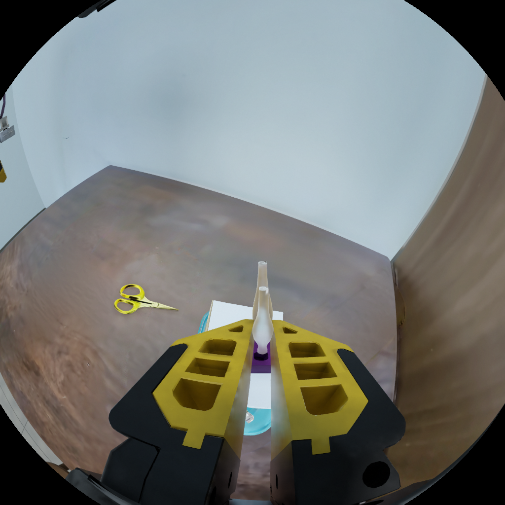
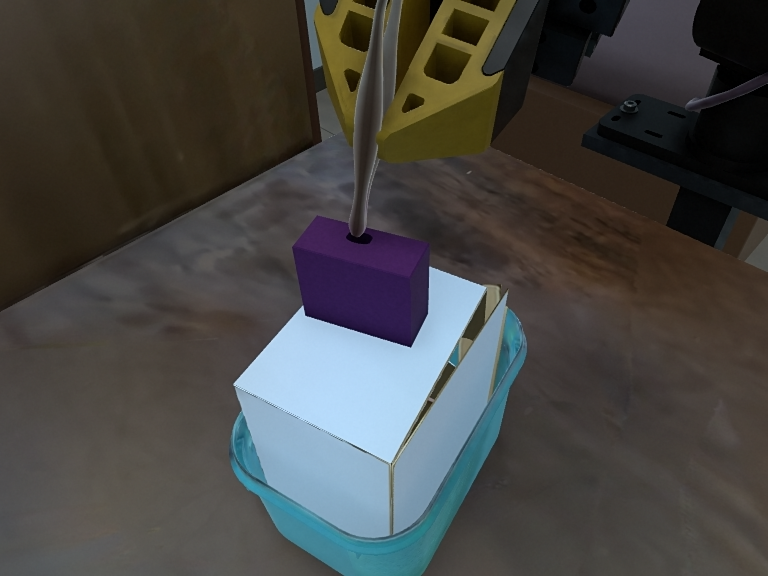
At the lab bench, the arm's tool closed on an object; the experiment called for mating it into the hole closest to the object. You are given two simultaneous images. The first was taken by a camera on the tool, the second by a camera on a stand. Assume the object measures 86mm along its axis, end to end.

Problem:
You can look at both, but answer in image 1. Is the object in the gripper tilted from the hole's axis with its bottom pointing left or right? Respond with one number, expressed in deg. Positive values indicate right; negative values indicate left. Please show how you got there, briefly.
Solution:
Bottom at (262, 352)
50 mm back along its center line: (262, 324)
If it were straight, that would be at (284, 323)
The difference has a component of 21.5 px left
At about 2.31 px/mm, that's 21.5 / 2.31 = 9.3 mm
Its rear end leans asin(9.3 / 50) = 11° that way, so its bottom points right
Answer: +11
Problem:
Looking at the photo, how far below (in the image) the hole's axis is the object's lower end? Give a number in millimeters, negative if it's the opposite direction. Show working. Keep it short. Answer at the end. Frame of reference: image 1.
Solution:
Bottom at (262, 352), hole at (261, 356)
Gap along the axis ≈ 2.8 mm
Pushed straight in, it lands at (261, 353)
Its miss has a component of 2.5 px toward the top of the picture
Scale that way ≈ 1.44 px/mm
Offset = 2.5 / 1.44 = 1.7 mm
Answer: -1.7
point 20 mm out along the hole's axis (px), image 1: (267, 348)
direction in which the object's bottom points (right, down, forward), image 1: [0.04, 0.67, 0.74]
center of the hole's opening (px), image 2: (359, 237)
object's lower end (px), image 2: (355, 234)
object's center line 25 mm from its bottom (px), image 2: (363, 179)
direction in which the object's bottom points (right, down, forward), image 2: [-0.14, 0.65, 0.75]
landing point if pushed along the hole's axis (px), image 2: (356, 240)
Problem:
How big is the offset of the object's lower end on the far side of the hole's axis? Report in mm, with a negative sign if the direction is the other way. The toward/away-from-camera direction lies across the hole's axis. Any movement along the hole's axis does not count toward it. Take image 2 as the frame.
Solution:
-1.4
